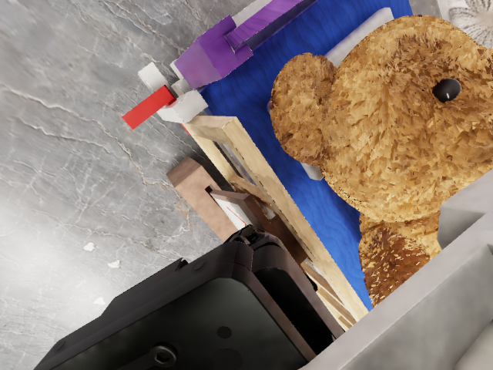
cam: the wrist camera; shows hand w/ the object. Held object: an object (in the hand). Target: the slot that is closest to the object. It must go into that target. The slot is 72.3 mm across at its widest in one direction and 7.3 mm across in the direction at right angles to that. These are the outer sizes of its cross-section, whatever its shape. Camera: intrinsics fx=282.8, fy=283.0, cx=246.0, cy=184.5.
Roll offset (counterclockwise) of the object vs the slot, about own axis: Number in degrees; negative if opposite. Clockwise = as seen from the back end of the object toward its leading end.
-4
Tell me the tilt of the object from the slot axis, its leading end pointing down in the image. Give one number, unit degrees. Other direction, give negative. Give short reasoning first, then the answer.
Leading end at (237, 224)
10 mm back along its center line: (240, 226)
If it were straight, that would be at (241, 229)
The difference has a component of 2.5 px up in the image
At about 1.18 px/mm, that's 2.5 / 1.18 = 2.1 mm
Its back end leans asin(2.1 / 10) = 12° that way, so its leading end points down in the image
Final answer: 12
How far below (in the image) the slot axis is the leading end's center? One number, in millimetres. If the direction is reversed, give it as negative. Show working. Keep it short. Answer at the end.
Leading end at (237, 224), slot at (232, 215)
Gap along the axis ≈ 21.0 mm
Pushed straight in, it lands at (228, 216)
Its miss has a component of 0.2 px down in the image
Scale that way ≈ 1.06 px/mm
Offset = 0.2 / 1.06 = 0.2 mm
Final answer: 0.2
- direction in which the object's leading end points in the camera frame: [-0.33, -0.02, 0.94]
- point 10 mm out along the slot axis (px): (236, 219)
